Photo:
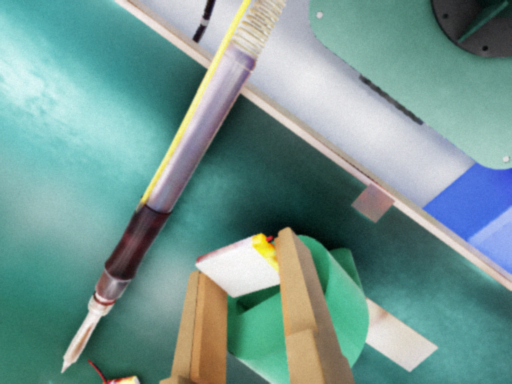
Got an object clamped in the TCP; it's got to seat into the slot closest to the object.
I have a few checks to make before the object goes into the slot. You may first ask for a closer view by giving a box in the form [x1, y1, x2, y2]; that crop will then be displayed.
[180, 200, 340, 360]
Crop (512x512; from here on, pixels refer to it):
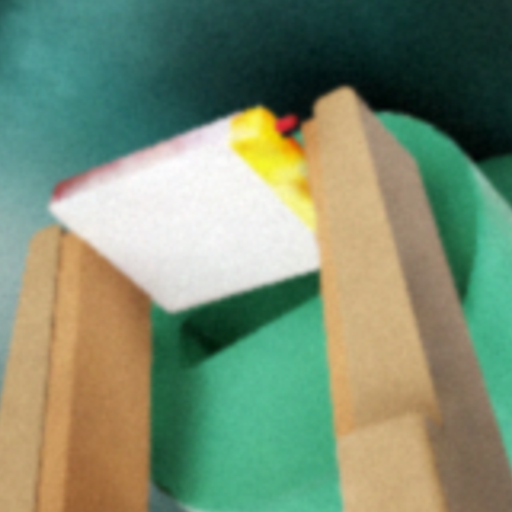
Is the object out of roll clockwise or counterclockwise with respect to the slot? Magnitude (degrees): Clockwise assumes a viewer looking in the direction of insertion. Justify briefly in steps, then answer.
Across its leading end, its midline runs from (171, 305) to (380, 242)
Matched to the slot, that would run from (169, 328) to (378, 218)
So it's rolled about 14° clockwise
=> 14° clockwise
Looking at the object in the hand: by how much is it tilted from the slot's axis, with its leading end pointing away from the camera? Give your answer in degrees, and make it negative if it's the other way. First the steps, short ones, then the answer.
If it were straight, the object would be seen about 52° from end-on
It's seen about 51° from end-on
Its back end leans 52 - 51 = 1° towards the camera, so its leading end points away from the camera
=> 1
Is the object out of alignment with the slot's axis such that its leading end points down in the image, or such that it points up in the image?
Down
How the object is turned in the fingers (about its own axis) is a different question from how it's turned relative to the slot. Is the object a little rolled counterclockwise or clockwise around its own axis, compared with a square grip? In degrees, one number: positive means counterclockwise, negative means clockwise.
-7
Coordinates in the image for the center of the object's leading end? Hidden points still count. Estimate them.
(270, 275)
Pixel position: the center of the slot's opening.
(286, 285)
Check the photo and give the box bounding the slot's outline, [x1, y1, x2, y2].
[179, 201, 404, 369]
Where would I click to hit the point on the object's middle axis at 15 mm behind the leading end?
(192, 190)
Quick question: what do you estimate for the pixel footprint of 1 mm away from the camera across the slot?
5.8
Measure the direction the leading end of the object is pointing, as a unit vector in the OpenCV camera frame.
[0.55, 0.71, 0.44]
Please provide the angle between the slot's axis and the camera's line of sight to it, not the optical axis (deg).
52
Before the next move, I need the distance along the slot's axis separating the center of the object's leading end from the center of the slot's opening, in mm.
2.5
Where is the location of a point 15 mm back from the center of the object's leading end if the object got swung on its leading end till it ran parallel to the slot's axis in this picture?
(184, 195)
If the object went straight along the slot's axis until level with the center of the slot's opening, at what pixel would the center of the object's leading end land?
(284, 287)
